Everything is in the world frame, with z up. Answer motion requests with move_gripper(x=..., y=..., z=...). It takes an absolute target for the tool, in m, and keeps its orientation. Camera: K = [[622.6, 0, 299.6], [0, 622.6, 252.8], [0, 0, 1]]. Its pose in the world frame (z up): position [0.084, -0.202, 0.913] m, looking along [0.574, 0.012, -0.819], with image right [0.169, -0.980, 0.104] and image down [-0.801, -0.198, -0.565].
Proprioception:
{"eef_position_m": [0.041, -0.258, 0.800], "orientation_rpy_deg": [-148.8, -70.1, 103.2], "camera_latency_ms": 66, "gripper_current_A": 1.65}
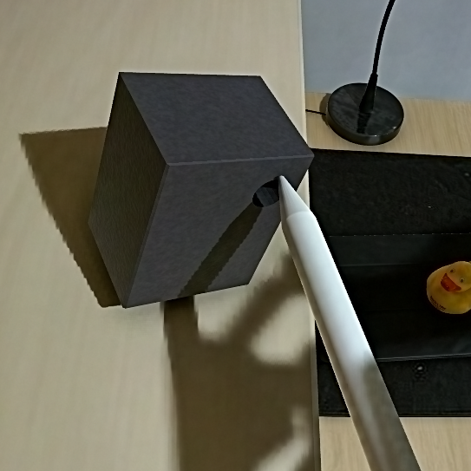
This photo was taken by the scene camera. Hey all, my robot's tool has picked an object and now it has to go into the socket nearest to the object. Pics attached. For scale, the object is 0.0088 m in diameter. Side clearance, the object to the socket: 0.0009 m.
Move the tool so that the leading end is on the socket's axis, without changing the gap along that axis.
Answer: move_gripper(x=0.040, y=-0.256, z=0.793)
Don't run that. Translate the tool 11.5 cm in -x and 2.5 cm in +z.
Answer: move_gripper(x=-0.074, y=-0.258, z=0.825)
